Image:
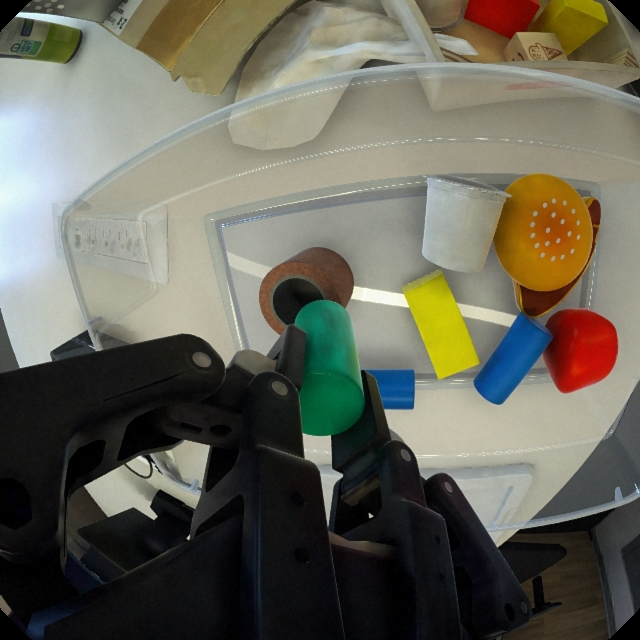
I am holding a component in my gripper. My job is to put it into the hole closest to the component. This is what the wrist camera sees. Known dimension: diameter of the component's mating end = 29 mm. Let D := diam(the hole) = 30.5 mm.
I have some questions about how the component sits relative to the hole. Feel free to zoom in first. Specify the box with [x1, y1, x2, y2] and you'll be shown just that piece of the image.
[200, 160, 480, 440]
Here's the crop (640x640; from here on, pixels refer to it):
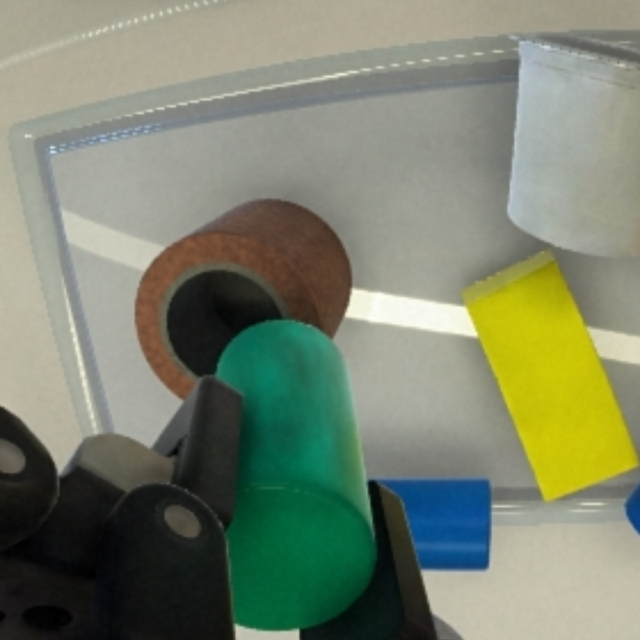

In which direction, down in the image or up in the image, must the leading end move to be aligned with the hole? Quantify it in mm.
up, 3.6 mm

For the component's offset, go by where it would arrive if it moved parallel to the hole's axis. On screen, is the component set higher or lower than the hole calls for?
lower
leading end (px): (282, 380)
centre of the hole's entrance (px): (224, 330)
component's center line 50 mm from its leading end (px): (281, 520)
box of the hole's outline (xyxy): [166, 270, 285, 387]
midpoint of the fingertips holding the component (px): (274, 472)
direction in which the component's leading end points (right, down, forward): [0.01, -0.40, 0.91]
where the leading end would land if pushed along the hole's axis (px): (300, 351)
